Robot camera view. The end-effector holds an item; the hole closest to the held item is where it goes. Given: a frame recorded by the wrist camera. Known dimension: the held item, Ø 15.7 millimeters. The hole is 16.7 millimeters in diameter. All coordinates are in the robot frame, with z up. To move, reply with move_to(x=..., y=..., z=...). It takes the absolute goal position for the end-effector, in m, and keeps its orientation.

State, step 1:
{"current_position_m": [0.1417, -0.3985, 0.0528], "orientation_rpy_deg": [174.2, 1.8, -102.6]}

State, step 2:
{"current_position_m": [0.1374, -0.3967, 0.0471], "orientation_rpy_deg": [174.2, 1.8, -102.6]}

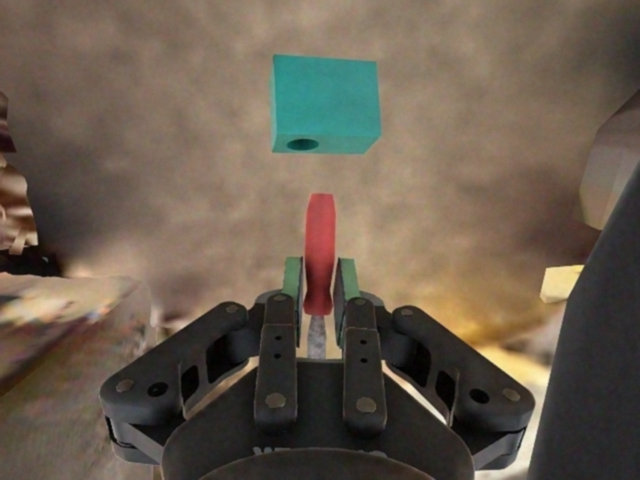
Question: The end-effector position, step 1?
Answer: [0.1417, -0.3985, 0.0528]
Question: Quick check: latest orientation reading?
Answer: [174.2, 1.8, -102.6]
